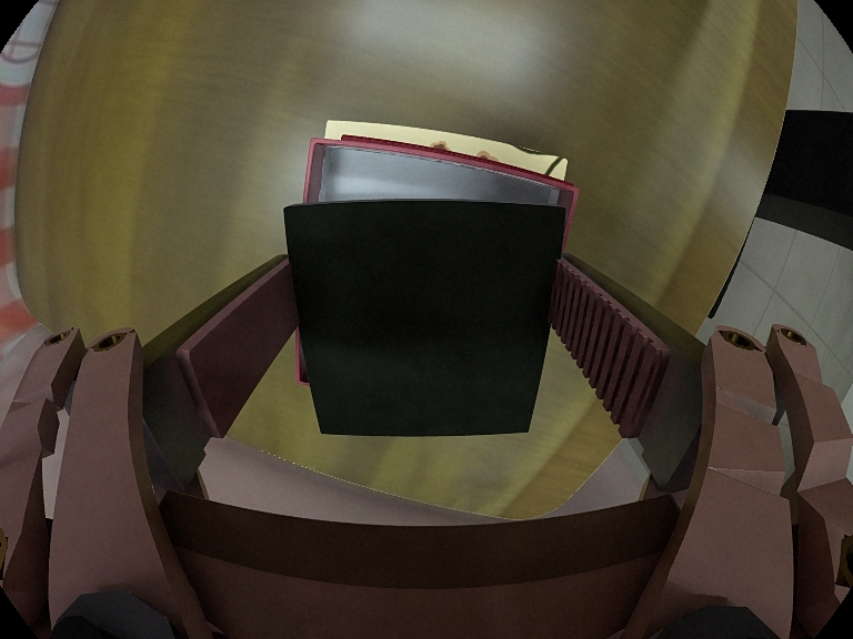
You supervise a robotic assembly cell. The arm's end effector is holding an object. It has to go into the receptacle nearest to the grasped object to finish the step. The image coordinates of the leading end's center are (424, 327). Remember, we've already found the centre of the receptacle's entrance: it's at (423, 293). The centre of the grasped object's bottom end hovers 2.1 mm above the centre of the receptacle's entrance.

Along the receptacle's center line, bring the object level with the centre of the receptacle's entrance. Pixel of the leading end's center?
(424, 325)
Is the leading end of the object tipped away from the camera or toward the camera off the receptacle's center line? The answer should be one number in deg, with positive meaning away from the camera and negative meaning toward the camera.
-1
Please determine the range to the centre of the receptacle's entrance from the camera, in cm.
10.7 cm
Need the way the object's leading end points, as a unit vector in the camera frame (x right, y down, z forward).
[-0.02, -0.43, 0.90]
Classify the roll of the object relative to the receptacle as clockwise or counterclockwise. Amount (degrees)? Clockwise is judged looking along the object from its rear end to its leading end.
counterclockwise, 10 deg
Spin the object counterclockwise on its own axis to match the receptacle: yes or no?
no
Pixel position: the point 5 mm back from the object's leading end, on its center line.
(424, 335)
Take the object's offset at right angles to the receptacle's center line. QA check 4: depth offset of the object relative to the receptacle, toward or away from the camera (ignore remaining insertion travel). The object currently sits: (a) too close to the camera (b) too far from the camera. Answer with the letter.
b
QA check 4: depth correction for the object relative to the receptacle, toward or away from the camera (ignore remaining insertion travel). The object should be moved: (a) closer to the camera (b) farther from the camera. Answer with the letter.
a
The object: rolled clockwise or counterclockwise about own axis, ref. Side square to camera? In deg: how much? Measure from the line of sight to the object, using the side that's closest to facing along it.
clockwise, 1 deg
